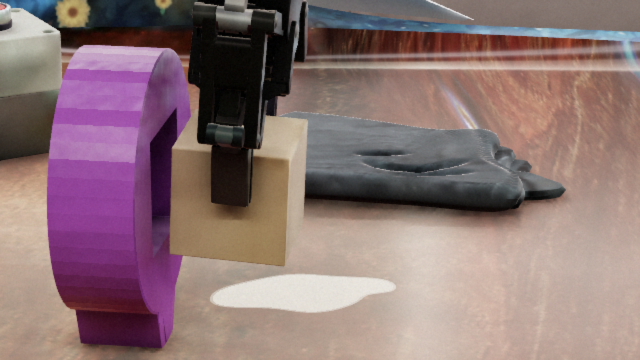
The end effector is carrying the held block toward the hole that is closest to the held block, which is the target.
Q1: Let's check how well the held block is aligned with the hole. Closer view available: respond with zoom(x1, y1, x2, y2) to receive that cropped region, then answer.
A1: zoom(70, 20, 390, 340)
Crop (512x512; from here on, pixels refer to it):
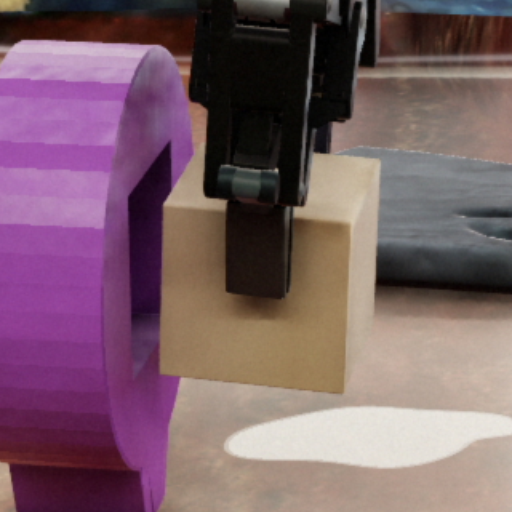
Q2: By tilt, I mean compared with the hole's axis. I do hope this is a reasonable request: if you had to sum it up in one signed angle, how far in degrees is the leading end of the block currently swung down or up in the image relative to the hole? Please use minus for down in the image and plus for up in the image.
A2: +2.9°
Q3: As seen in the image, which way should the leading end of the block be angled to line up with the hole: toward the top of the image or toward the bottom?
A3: bottom
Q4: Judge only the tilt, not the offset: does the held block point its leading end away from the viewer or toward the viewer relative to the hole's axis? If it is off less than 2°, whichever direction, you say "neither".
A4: neither
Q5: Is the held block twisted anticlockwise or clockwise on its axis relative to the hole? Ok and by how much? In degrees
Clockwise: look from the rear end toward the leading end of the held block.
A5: anticlockwise, 2.6°
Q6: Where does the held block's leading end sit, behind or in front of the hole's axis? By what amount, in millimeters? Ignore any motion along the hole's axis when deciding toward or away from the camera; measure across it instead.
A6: Hard to tell from this view: somewhere between 5.0 mm in front and 5.0 mm behind. I'd look again from closer, or from another side.
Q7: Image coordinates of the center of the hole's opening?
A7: (151, 258)
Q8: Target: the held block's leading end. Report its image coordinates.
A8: (179, 256)
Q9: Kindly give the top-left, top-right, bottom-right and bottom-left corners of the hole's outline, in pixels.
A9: (170, 138), (174, 316), (132, 382), (127, 196)
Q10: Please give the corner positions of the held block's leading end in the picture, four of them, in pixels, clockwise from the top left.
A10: (200, 140), (195, 306), (157, 375), (162, 204)
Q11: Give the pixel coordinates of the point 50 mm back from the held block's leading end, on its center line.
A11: (330, 272)
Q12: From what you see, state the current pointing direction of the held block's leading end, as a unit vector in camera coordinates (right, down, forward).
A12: [-0.99, -0.10, 0.13]
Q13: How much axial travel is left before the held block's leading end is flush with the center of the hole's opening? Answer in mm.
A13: 9.0 mm
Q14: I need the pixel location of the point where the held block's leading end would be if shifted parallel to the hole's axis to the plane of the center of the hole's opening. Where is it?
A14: (152, 255)
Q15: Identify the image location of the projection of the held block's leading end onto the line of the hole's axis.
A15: (178, 259)
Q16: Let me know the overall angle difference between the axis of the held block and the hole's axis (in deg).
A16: 3.2°
